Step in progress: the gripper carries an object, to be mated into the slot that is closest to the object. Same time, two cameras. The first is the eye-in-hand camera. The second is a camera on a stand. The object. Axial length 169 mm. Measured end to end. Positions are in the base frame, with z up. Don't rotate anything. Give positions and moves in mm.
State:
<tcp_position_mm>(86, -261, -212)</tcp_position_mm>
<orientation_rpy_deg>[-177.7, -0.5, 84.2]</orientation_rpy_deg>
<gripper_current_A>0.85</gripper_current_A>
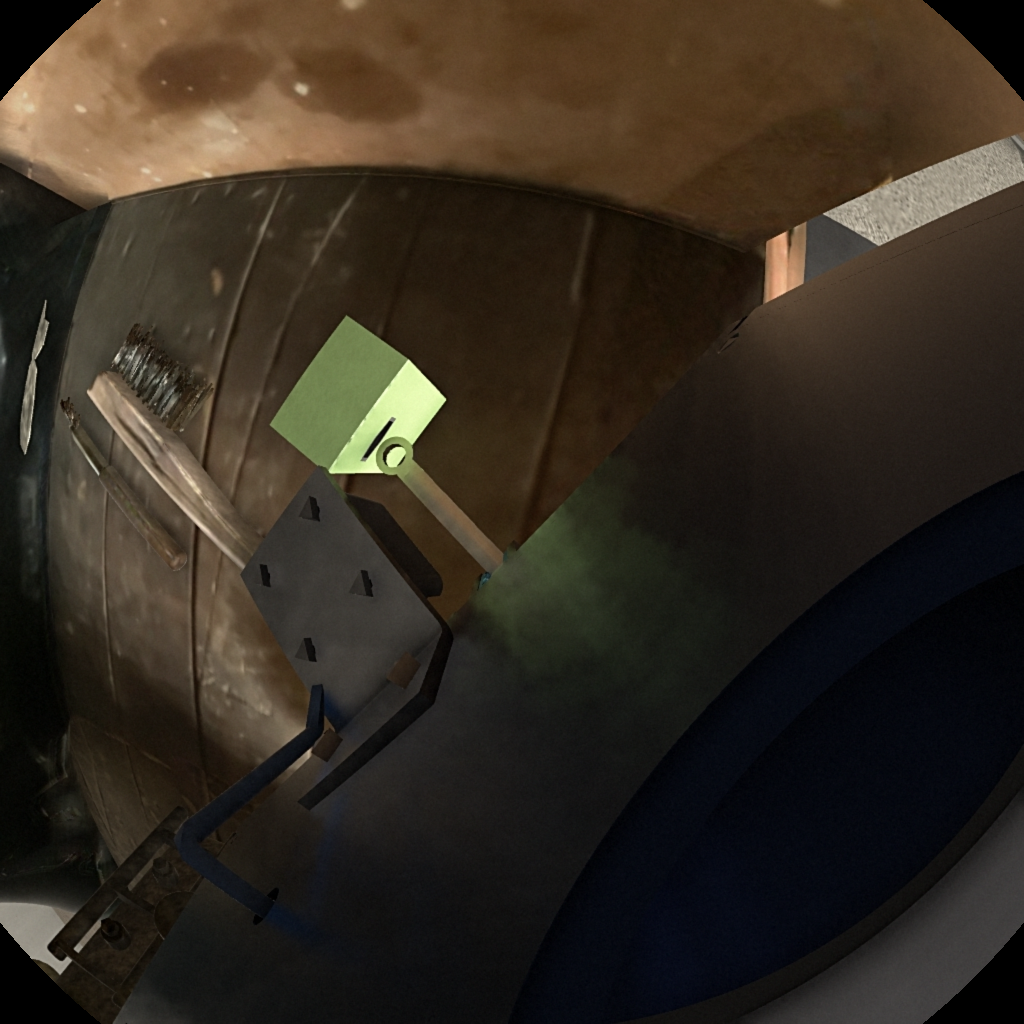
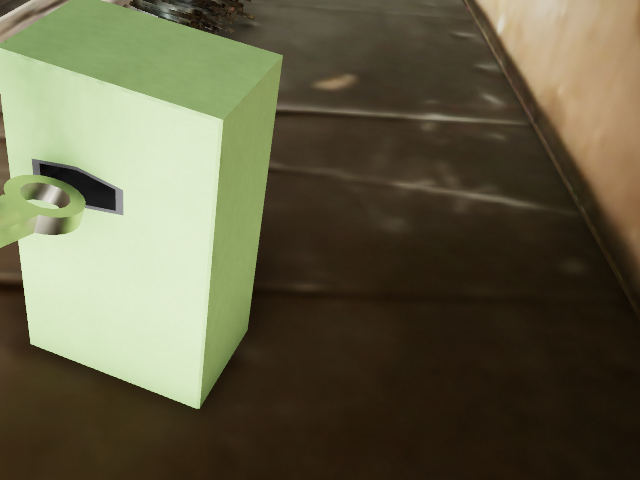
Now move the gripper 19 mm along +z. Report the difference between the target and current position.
(0, 0, 19)
